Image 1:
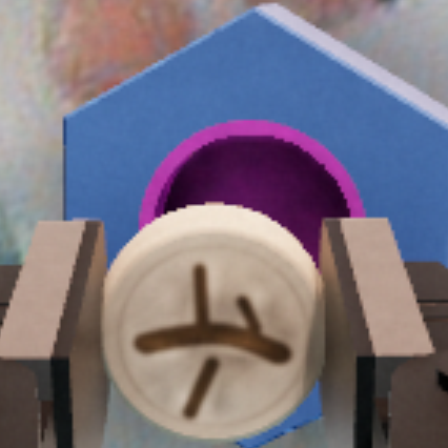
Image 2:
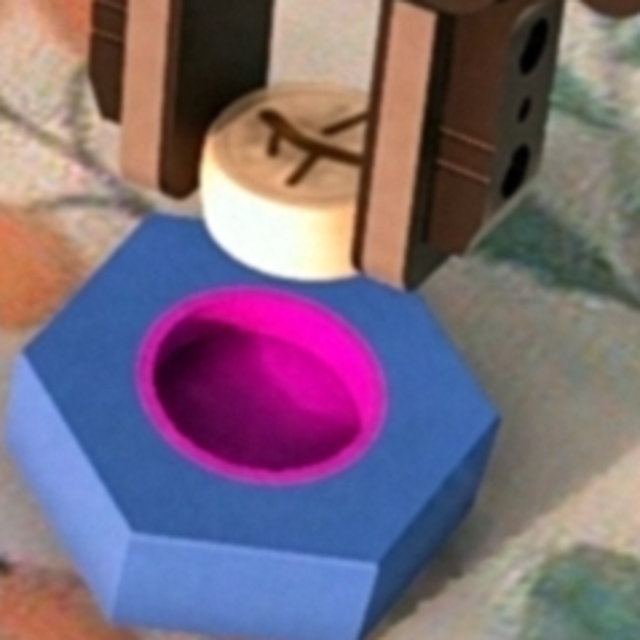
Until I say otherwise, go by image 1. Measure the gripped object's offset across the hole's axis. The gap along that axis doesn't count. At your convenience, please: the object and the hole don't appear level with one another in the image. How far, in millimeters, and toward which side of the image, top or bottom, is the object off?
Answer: Toward the bottom, 4 mm
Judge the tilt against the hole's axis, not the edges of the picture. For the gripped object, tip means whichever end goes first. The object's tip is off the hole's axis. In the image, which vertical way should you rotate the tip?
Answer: Down
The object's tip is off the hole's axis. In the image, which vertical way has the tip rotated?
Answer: Up
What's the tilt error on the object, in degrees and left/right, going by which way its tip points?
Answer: 11° left
